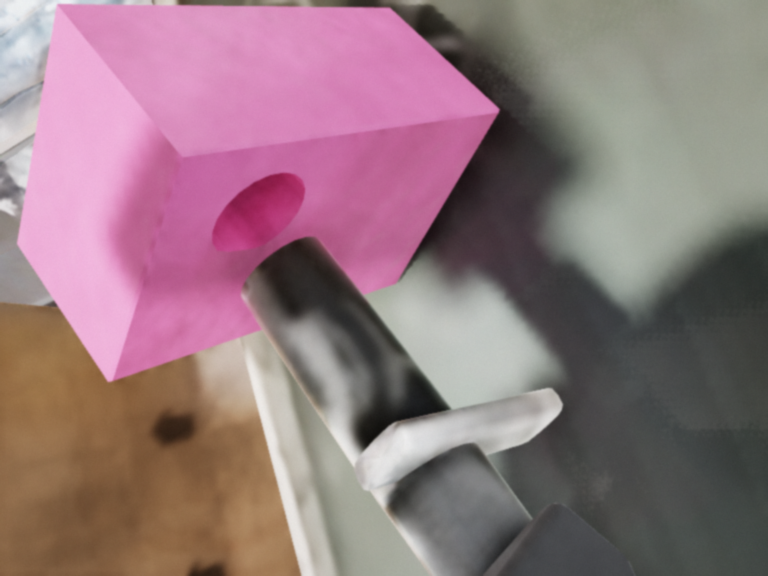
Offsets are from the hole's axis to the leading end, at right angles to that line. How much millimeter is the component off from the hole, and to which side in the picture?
3.1 mm to the left
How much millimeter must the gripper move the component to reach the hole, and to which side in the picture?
3.1 mm to the right
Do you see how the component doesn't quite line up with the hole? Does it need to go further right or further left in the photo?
It needs to go further right.
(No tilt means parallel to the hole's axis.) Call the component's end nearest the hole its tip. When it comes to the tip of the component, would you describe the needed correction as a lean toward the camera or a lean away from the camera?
Away
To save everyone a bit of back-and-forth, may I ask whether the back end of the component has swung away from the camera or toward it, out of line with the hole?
Away
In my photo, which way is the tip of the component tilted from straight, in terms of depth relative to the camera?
Toward the camera
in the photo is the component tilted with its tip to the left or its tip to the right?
right
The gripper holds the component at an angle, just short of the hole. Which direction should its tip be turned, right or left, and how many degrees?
Left, 3 degrees
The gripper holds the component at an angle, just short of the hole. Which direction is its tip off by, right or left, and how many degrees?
Right, 3 degrees
